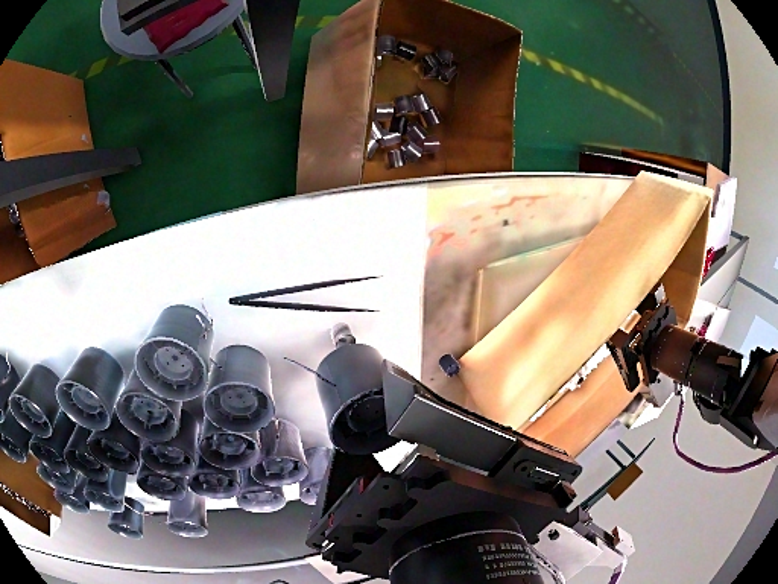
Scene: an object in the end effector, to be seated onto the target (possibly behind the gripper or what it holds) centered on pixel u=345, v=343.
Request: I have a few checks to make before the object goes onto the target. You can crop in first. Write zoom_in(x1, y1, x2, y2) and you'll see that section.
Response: zoom_in(240, 280, 400, 440)
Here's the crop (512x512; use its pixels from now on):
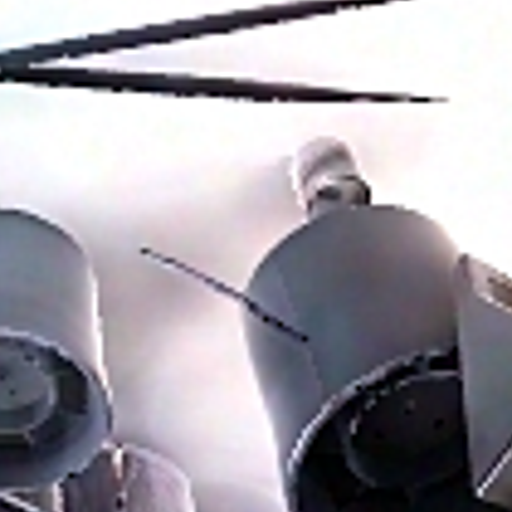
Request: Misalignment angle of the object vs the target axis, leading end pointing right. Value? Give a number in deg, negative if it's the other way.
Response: -4
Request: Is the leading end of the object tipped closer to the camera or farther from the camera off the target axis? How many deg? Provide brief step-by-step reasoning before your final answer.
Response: If it were straight, the object would be seen about 43° from end-on
It's seen about 40° from end-on
Its rear end leans 43 - 40 = 3° closer to the camera, so its leading end points farther from the camera
=> 3° farther
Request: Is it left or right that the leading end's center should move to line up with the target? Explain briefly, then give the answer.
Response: Leading end at (357, 305), target at (339, 205)
Gap along the axis ≈ 39.9 mm
Pushed straight on, it lands at (318, 203)
Its miss has a component of 18.4 px left
Scale that way ≈ 3.97 px/mm
Offset = 18.4 / 3.97 = 4.6 mm
=> Right
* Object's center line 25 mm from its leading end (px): (393, 378)
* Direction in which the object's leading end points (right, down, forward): [-0.38, -0.36, 0.85]
